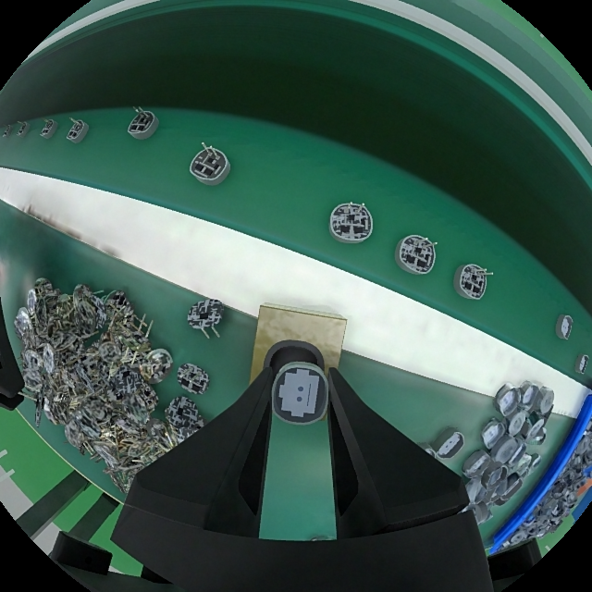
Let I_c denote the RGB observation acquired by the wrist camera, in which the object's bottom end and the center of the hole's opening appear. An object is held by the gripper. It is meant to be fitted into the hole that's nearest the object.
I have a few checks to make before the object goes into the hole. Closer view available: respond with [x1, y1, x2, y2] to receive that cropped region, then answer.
[240, 310, 360, 430]
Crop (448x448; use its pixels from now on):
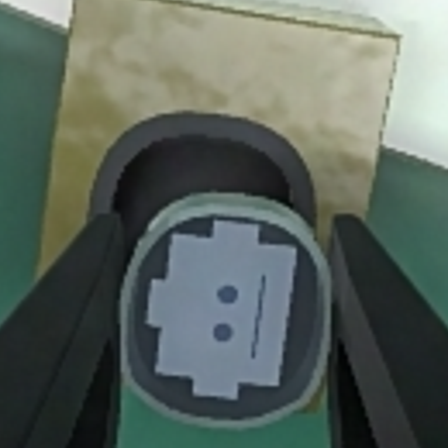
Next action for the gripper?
Tilt the object's back end 8 degrees away from the camera, pivoting on its leading end. Move the object 4 mm left. Then push it straight in.
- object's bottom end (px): (225, 299)
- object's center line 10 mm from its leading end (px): (225, 322)
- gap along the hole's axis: 24 mm
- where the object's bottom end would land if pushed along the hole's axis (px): (224, 236)
